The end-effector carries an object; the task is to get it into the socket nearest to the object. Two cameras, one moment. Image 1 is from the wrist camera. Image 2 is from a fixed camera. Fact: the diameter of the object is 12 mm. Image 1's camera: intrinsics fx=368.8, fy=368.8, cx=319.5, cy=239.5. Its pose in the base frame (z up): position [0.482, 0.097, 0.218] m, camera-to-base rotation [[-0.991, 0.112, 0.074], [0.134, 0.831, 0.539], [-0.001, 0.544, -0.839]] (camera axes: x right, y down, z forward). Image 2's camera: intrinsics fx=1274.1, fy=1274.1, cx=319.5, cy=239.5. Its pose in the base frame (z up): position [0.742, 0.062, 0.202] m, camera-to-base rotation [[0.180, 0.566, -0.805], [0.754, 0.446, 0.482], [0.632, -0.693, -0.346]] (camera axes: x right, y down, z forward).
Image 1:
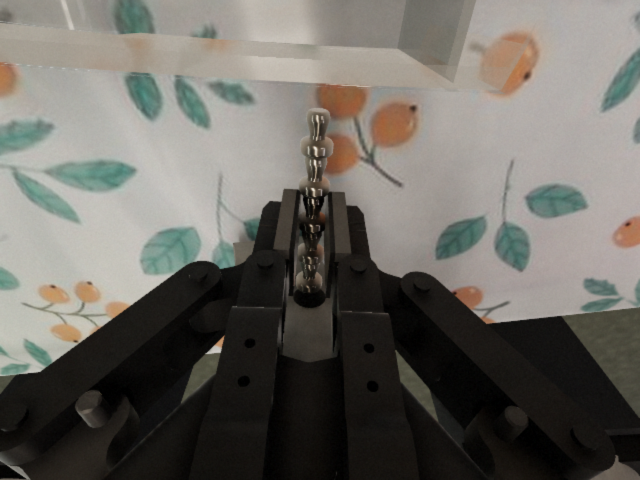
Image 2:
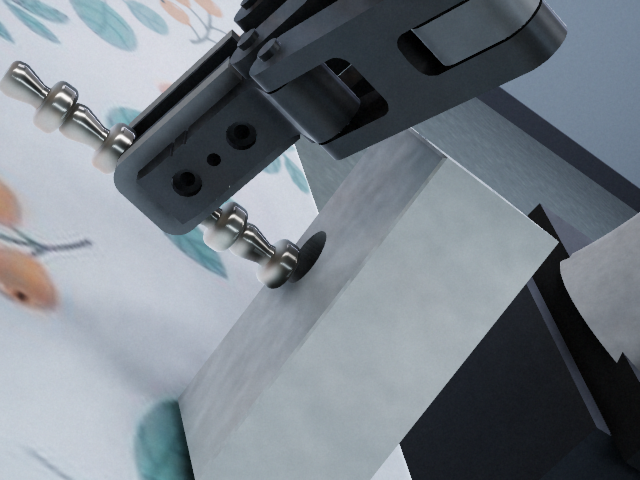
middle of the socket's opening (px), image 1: (309, 296)
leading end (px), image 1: (308, 286)
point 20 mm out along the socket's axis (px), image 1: (311, 260)
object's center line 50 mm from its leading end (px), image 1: (314, 186)
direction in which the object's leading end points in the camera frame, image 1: [-0.06, 0.83, 0.55]
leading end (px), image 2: (287, 270)
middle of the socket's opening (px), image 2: (306, 256)
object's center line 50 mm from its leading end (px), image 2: (114, 148)
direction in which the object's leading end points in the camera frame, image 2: [0.77, 0.55, 0.32]
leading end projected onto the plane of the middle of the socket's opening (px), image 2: (292, 273)
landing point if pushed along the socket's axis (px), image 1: (308, 288)
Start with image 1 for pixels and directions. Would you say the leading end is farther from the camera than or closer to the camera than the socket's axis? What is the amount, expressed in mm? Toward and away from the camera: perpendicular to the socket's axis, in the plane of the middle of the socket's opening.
farther, 5.3 mm
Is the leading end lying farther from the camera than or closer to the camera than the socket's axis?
farther
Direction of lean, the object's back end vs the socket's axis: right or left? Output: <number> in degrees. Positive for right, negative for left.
1
